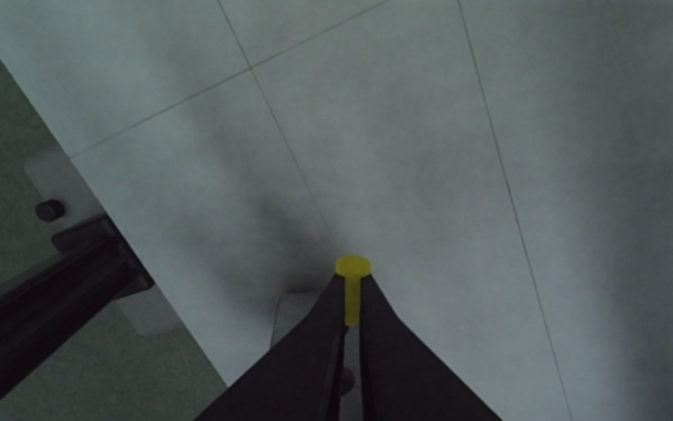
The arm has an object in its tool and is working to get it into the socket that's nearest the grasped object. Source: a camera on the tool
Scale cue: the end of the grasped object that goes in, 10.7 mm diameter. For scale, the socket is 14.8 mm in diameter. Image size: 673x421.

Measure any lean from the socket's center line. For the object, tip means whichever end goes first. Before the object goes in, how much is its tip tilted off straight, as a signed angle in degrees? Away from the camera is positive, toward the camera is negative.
+3°
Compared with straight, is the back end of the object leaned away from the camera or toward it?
Toward the camera
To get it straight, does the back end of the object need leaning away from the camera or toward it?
Away from the camera
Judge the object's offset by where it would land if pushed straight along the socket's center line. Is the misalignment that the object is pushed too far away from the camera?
No
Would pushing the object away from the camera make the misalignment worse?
No
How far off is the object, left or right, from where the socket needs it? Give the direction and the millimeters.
6.8 mm right
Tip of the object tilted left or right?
Left
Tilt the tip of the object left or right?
Right
